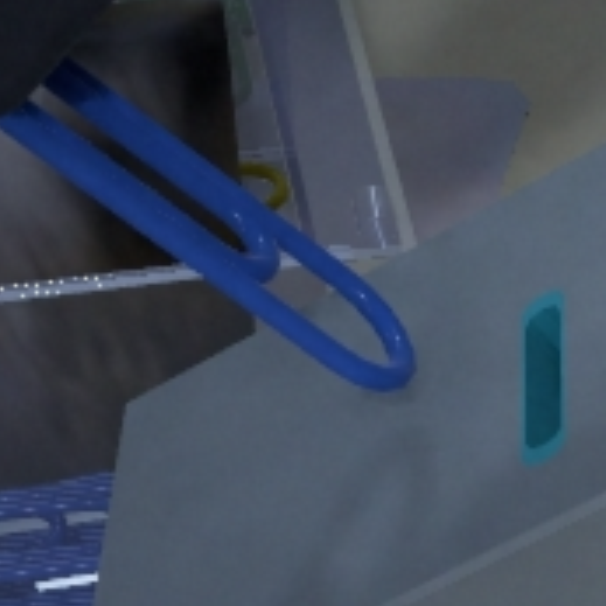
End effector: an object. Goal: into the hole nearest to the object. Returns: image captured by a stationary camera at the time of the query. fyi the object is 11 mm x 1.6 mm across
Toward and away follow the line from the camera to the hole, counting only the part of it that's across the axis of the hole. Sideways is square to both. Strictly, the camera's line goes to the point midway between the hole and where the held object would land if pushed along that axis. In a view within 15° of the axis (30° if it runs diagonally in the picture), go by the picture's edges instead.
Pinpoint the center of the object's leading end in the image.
x=413, y=371

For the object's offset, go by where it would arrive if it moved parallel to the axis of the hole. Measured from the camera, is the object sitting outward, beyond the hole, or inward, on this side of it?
Outward

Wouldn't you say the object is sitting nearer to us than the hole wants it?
No

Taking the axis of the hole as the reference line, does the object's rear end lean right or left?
Left

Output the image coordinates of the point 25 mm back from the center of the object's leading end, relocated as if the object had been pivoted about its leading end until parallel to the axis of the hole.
x=124, y=62

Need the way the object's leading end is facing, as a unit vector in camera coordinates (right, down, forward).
[0.72, 0.57, 0.40]

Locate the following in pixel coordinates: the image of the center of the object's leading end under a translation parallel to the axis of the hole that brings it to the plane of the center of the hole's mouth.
x=445, y=405

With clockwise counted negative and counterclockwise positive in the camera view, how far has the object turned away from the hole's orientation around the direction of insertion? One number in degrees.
+9°

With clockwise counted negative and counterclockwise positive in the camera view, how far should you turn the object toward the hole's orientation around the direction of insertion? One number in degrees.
-9°

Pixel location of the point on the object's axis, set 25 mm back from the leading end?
x=48, y=101

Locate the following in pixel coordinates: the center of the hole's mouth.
x=543, y=375

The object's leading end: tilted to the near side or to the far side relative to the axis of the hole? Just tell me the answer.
Near side
